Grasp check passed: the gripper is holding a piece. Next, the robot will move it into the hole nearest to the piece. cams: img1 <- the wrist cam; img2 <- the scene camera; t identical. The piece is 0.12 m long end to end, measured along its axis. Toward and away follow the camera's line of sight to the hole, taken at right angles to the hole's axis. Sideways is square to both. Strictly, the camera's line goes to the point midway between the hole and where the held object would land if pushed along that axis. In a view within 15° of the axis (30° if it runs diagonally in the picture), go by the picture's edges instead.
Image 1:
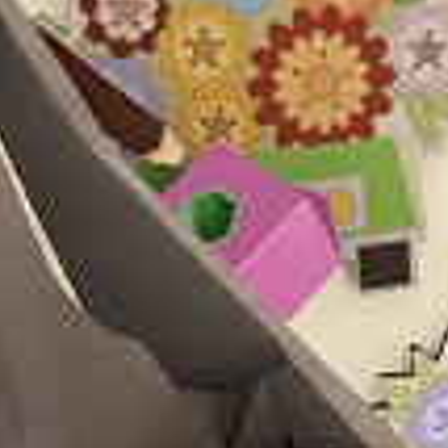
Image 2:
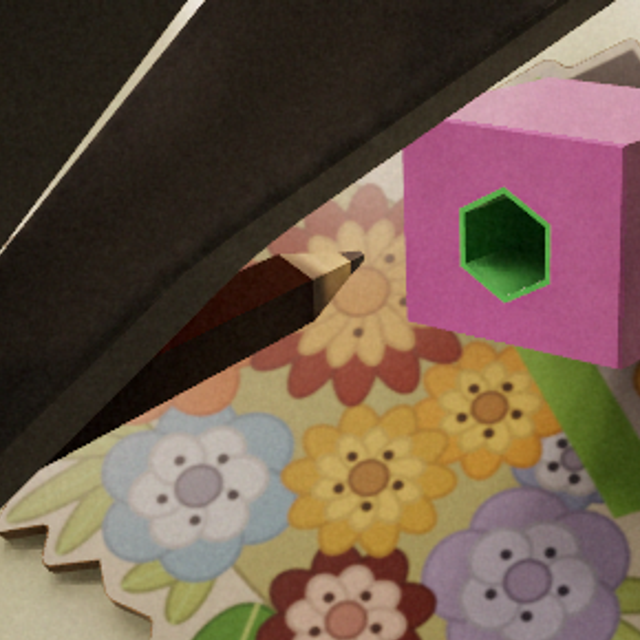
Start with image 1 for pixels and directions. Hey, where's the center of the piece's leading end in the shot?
(188, 166)

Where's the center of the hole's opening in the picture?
(206, 218)

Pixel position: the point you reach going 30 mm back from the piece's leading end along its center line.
(90, 95)

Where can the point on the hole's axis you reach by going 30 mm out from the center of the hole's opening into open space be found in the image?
(145, 137)

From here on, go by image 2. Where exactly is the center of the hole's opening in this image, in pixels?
(504, 245)

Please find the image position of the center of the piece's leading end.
(362, 255)

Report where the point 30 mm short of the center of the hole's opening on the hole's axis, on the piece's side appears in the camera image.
(317, 318)

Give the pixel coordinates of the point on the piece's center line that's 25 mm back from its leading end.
(210, 330)

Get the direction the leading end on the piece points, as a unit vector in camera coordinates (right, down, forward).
[0.34, -0.33, 0.88]

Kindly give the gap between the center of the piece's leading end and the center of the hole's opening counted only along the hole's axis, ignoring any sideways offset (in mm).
21 mm

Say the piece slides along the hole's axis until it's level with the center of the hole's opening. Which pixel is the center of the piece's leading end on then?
(487, 211)

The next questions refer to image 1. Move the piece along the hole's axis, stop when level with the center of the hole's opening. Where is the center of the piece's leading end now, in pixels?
(227, 219)

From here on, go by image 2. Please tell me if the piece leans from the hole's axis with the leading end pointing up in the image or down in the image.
Up

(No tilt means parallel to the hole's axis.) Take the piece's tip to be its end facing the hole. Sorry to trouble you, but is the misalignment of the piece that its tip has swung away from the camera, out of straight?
Yes

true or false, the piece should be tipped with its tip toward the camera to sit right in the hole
true

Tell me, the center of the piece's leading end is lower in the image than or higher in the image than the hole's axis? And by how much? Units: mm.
Higher, 4 mm
